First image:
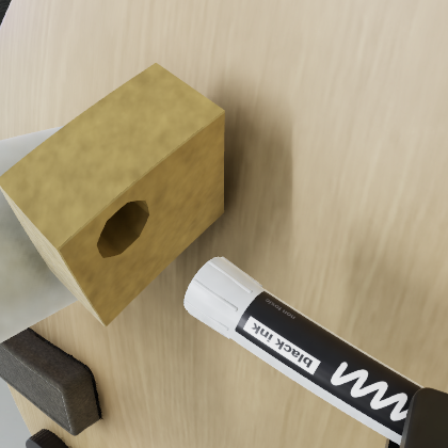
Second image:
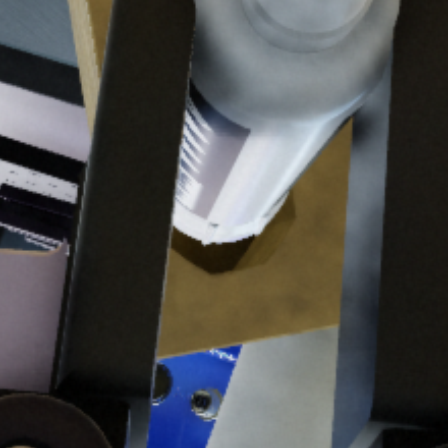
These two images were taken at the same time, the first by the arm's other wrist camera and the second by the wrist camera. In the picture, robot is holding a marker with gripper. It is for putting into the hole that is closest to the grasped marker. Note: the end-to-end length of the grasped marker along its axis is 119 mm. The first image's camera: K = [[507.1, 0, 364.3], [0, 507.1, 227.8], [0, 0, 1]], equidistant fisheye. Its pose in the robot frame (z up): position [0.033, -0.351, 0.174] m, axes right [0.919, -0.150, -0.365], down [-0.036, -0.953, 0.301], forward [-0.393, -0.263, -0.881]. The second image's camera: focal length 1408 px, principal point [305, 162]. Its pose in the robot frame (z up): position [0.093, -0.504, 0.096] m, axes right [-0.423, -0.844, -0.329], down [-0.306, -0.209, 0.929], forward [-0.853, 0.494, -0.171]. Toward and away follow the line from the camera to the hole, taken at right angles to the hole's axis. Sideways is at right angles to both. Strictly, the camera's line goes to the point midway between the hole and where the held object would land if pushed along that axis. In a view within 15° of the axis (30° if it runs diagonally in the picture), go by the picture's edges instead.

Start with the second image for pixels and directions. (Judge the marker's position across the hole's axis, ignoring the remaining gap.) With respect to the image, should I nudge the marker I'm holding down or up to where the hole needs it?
down
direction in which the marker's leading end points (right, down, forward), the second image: [-0.13, 0.15, 0.98]
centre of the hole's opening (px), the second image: [225, 202]
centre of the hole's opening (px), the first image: [123, 229]
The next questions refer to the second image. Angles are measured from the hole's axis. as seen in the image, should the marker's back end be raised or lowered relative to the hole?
it should be lowered.
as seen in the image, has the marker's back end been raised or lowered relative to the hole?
it's been raised.
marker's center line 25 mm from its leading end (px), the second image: [232, 145]
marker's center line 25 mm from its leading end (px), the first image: [271, 329]
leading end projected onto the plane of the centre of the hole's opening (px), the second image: [185, 196]
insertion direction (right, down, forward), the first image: [-0.80, -0.58, 0.14]
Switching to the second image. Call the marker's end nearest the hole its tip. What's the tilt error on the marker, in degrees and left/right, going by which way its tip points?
5° right
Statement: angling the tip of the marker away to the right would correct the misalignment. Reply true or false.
false
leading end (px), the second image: [218, 175]
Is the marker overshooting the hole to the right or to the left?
left
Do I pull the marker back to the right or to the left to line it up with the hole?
right
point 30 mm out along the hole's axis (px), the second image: [258, 186]
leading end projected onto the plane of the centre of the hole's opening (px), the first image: [125, 215]
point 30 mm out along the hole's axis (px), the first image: [187, 285]
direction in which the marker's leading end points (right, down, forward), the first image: [-0.85, -0.50, 0.16]
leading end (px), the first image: [203, 283]
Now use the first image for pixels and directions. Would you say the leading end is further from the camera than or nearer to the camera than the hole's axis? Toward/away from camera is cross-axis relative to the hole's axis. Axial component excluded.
nearer
